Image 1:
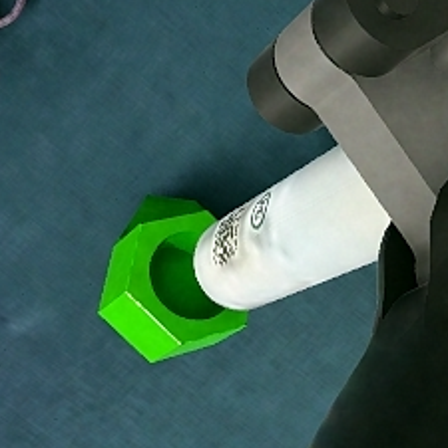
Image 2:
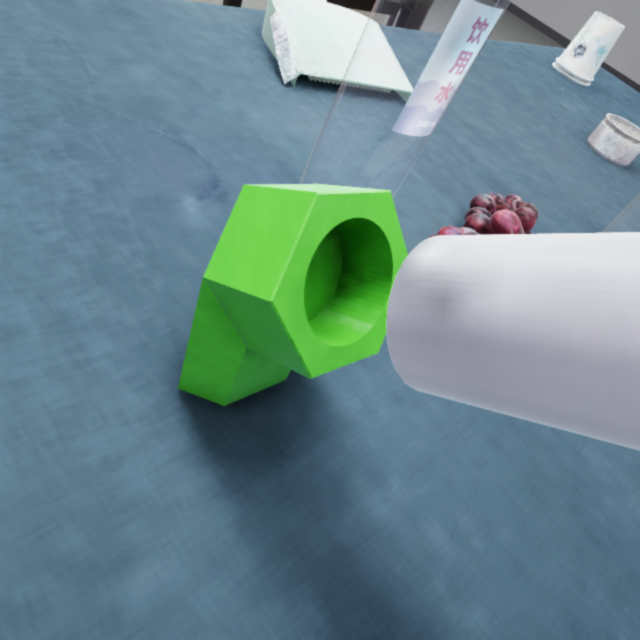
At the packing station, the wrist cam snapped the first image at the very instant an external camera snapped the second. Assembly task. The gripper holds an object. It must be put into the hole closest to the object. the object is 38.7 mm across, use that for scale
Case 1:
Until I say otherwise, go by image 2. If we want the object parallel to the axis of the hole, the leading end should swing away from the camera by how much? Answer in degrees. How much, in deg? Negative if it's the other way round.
-4
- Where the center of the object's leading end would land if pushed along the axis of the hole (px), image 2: [336, 286]
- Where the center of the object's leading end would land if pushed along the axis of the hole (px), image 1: [205, 286]
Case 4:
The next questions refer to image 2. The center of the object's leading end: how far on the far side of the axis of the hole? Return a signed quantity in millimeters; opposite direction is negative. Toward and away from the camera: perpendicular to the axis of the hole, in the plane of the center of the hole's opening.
-6.6
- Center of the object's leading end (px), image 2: [434, 314]
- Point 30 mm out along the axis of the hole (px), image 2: [435, 306]
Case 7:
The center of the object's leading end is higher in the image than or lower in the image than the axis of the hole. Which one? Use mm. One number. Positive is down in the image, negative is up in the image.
2.0
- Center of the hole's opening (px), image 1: [194, 274]
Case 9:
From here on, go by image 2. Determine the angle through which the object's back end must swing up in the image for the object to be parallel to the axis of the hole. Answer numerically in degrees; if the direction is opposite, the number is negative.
-8
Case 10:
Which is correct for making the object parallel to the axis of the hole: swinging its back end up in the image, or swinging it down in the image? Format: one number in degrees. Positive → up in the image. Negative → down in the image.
-8
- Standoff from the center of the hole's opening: 34.0 mm
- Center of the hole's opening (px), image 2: [352, 283]
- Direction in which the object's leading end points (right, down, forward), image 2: [-0.68, -0.11, 0.73]
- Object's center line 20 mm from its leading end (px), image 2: [512, 324]
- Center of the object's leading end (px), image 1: [239, 263]
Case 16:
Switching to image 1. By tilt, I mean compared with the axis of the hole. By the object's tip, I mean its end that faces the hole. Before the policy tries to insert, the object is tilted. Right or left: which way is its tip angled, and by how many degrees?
Right, 4 degrees
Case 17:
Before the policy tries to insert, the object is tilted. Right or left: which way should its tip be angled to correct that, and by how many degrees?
Left, 4 degrees
